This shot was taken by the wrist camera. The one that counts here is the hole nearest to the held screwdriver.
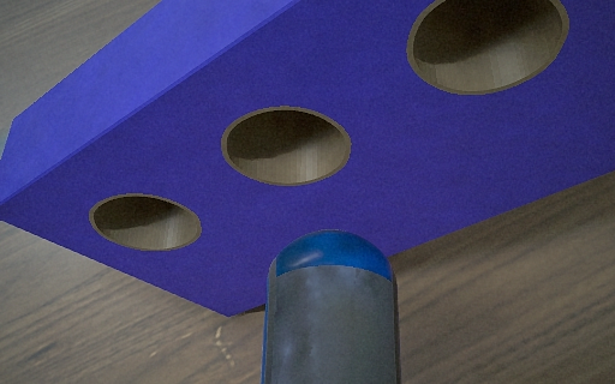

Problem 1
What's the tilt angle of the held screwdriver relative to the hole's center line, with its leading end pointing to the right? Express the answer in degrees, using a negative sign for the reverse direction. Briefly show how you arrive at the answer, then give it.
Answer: Leading end at [331, 240]
30 mm back along its center line: [331, 347]
If it were straight, that would be at [332, 347]
The difference has a component of 1.2 px to the left
At about 4.1 px/mm, that's 1.2 / 4.1 = 0.3 mm
Its back end leans asin(0.3 / 30) = 1° that way, so its leading end points to the right
So: 1
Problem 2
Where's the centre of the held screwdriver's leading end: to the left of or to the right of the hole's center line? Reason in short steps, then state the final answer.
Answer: Leading end at [331, 240], hole at [286, 149]
Gap along the axis ≈ 31.1 mm
Pushed straight in, it lands at [329, 148]
Its miss has a component of 43.6 px to the right
Scale that way ≈ 3.42 px/mm
Offset = 43.6 / 3.42 = 12.7 mm
So: Right
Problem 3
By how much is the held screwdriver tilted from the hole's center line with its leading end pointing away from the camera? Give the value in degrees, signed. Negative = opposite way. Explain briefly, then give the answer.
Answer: If it were straight, the held screwdriver would be seen about 60° from end-on
It's seen about 61° from end-on
Its back end leans 61 - 60 = 1° further from the camera, so its leading end points nearer to the camera
So: -1
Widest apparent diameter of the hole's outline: 119 px
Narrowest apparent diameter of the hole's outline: 73 px
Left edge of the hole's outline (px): [225, 148]
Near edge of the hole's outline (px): [285, 109]
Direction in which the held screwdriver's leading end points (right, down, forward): [0.02, -0.83, 0.55]
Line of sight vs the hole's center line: 53°
